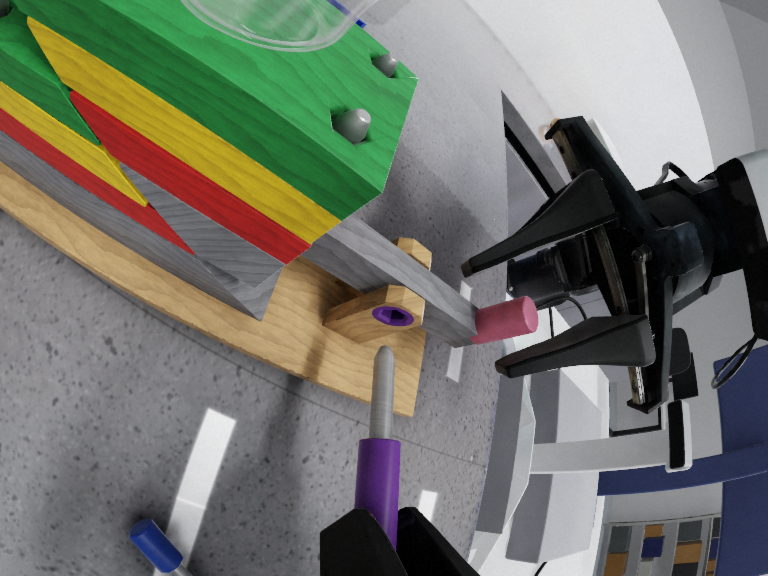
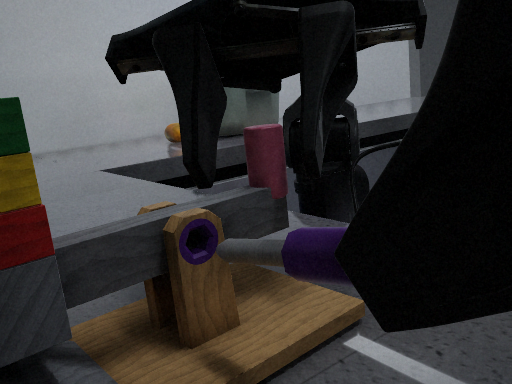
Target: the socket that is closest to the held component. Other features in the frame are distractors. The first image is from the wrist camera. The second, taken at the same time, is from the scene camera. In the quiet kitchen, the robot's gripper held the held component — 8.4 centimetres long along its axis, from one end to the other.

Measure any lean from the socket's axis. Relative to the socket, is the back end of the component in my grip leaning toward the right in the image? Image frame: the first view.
Yes

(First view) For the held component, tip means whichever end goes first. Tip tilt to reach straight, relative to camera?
4° toward the camera.

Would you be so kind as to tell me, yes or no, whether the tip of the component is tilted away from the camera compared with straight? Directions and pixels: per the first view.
Yes

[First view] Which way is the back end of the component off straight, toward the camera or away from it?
Toward the camera, by 4°.
